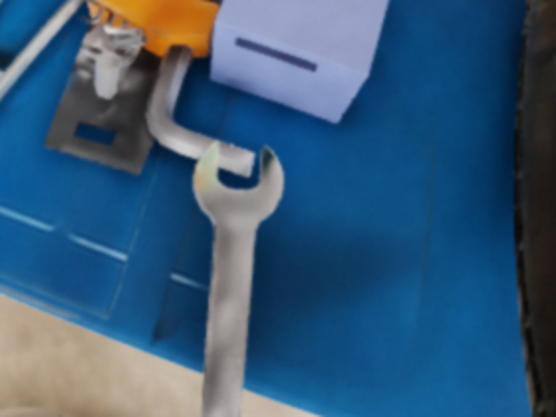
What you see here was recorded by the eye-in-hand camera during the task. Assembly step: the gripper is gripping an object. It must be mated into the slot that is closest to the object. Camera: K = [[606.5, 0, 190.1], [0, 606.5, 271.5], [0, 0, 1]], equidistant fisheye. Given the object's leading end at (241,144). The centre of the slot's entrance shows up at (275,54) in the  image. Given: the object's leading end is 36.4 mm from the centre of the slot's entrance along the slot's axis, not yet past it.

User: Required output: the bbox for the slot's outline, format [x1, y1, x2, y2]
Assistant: [233, 36, 318, 72]
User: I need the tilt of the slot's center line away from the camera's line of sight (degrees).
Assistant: 61
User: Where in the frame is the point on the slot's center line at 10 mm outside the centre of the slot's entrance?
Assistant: (266,78)
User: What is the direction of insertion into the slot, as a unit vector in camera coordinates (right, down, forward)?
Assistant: [0.34, -0.93, 0.13]
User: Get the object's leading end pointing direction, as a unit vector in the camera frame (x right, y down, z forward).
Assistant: [0.08, -0.99, 0.08]
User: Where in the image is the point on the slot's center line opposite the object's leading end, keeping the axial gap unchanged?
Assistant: (242,147)
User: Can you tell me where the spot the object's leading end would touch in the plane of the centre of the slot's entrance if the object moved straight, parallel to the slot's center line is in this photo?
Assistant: (274,50)
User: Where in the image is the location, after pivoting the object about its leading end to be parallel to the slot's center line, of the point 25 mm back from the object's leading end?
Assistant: (215,216)
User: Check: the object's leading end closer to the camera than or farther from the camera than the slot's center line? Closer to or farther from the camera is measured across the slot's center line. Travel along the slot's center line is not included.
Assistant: Closer
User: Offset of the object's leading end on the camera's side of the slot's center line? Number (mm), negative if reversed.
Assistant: 2
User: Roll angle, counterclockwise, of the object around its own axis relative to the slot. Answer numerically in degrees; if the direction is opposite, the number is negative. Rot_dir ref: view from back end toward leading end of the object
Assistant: -2
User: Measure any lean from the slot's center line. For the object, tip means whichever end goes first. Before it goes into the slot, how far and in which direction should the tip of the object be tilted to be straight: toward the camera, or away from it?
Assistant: 3° away from the camera
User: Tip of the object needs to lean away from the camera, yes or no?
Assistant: Yes
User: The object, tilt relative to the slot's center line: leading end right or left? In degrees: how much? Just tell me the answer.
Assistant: 15° left
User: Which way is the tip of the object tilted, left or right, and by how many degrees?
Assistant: Left, 15 degrees
